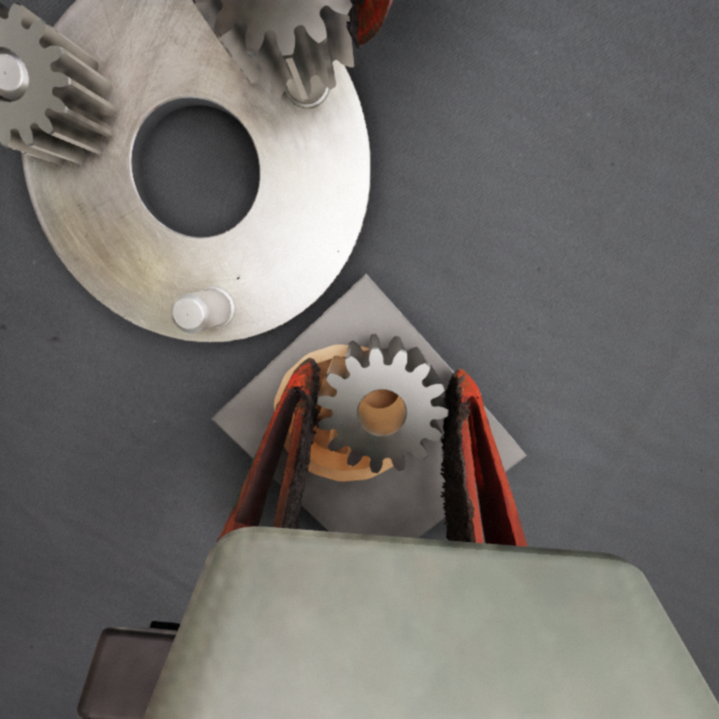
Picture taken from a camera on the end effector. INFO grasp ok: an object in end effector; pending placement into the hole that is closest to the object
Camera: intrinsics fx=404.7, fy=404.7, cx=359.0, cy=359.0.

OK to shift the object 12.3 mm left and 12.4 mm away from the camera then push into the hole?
Yes. It's already straight, so go ahead.
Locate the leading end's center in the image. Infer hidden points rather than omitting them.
[379, 389]
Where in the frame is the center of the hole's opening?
[345, 415]
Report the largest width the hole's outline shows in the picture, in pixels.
121
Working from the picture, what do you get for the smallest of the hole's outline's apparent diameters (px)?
113
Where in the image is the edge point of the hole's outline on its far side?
[343, 471]
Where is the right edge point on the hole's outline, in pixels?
[406, 419]
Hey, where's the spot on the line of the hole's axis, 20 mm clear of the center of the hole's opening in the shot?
[342, 436]
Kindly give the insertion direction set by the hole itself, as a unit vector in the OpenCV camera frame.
[0.03, -0.23, 0.97]
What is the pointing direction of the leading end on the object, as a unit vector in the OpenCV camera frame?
[0.02, -0.23, 0.97]
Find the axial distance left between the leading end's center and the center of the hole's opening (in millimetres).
2.4
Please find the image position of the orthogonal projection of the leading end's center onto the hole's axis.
[345, 418]
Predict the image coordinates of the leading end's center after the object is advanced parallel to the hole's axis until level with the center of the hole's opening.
[379, 387]
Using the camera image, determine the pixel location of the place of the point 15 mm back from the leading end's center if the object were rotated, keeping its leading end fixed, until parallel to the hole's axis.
[380, 402]
